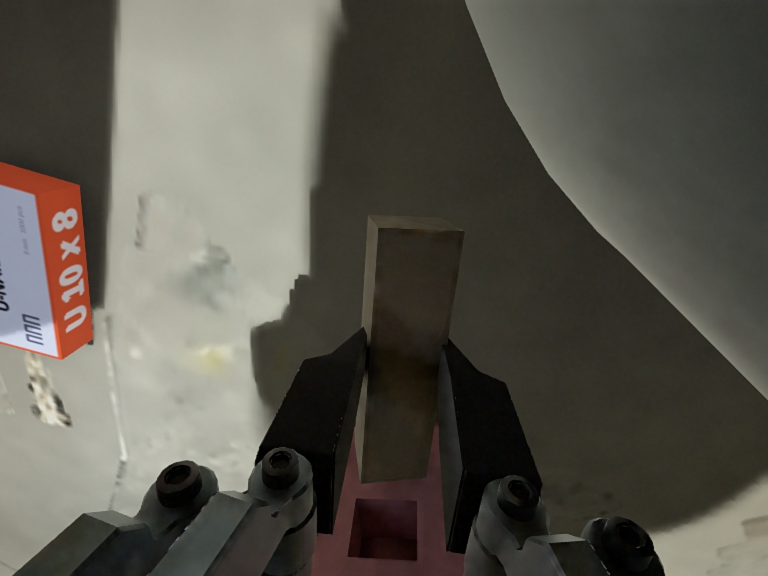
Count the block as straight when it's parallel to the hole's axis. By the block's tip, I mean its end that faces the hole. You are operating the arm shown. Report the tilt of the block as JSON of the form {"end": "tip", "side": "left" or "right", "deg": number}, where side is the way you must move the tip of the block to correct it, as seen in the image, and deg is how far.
{"end": "tip", "side": "right", "deg": 8}

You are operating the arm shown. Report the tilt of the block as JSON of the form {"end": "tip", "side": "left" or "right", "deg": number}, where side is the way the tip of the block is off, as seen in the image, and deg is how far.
{"end": "tip", "side": "left", "deg": 8}

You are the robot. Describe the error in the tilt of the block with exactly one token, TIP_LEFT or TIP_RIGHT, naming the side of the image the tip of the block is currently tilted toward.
TIP_LEFT

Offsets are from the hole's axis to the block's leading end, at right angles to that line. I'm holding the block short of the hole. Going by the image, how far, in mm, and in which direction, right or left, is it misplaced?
3.8 mm, right

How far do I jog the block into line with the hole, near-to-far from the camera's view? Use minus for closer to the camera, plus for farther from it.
-3.0 mm

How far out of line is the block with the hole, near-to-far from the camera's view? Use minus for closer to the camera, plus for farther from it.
+3.0 mm

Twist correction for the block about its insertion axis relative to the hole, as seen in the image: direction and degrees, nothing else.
clockwise 14°

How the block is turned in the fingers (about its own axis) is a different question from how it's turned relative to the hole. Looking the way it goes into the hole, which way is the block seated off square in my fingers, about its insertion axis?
Counterclockwise

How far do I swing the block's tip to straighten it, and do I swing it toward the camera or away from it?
6°, away from the camera
